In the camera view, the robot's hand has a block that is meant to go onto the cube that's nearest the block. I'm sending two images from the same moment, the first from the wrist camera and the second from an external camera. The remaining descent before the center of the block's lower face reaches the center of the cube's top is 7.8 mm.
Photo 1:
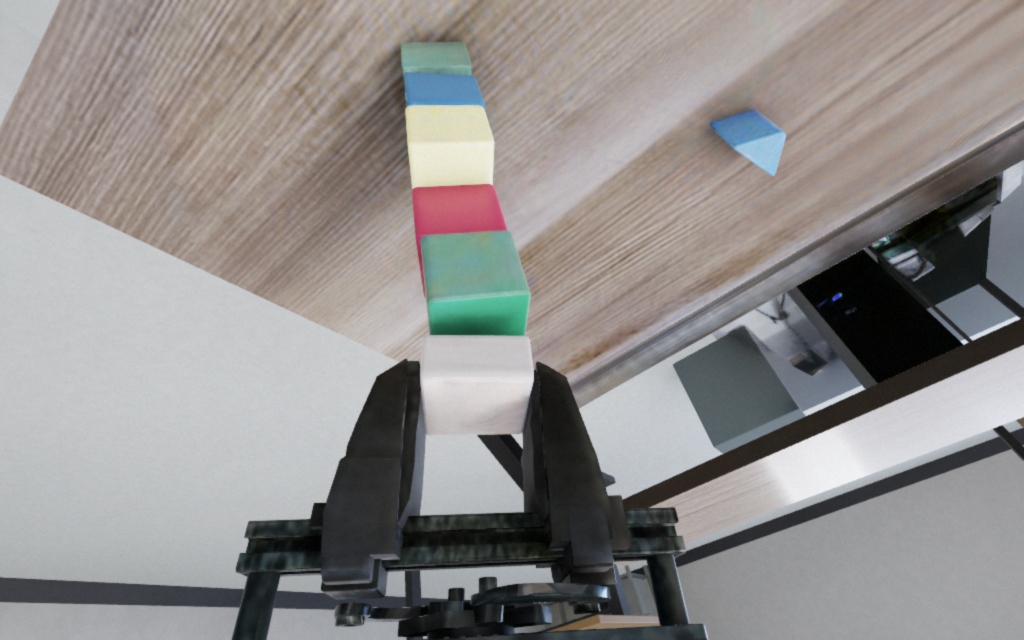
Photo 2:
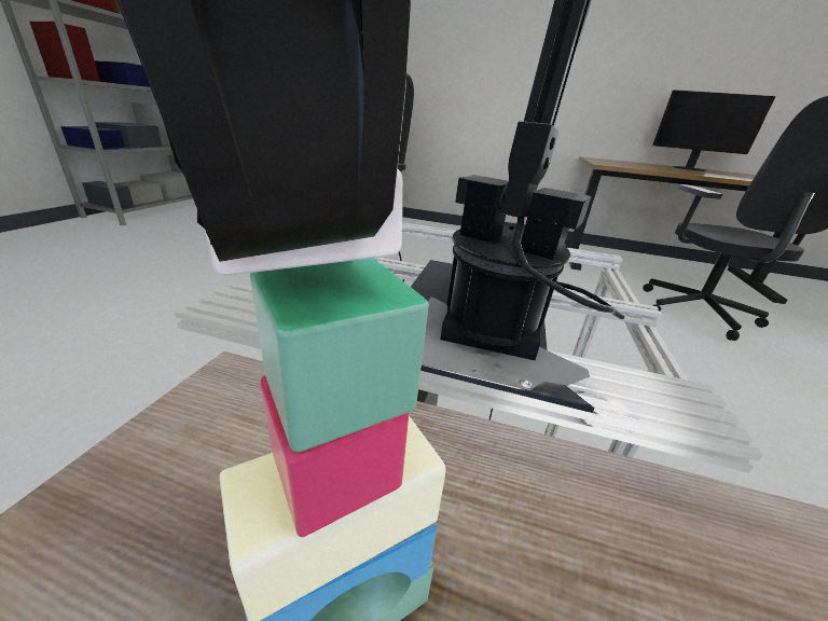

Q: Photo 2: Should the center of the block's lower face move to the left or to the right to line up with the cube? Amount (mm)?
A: right, 6.6 mm

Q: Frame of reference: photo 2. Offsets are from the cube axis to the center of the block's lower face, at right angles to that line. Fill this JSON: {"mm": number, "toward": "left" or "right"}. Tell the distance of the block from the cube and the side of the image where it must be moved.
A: {"mm": 6.6, "toward": "right"}

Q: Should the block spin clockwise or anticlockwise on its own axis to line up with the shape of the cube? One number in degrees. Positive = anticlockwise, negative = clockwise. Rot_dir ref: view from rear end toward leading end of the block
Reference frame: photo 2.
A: 1

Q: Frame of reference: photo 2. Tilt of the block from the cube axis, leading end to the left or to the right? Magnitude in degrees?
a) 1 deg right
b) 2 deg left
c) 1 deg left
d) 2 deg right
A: d

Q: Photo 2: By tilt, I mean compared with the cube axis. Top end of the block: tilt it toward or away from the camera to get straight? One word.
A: toward

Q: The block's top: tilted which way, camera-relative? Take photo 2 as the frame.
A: Away from the camera.

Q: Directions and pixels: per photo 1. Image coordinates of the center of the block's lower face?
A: [475, 365]

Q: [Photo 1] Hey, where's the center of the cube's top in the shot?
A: [479, 331]

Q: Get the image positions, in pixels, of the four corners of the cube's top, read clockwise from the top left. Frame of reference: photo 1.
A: [426, 300], [532, 292], [523, 357], [432, 366]

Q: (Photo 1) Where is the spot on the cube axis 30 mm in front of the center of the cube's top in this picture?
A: [494, 419]

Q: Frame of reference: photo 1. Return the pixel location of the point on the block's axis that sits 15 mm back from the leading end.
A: [475, 409]

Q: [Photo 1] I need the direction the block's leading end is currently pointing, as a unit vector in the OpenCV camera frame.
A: [-0.06, -0.74, 0.66]

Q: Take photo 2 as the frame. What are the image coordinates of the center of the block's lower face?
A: [299, 247]

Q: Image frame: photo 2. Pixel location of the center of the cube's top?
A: [335, 283]

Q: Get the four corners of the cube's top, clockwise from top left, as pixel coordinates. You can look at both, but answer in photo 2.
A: [247, 267], [371, 253], [433, 301], [276, 334]

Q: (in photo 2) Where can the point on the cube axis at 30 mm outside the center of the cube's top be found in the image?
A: [331, 121]

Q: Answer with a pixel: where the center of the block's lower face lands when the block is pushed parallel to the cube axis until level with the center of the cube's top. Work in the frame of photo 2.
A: [302, 283]

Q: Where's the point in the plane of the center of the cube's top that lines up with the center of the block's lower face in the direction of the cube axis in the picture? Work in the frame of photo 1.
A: [471, 345]
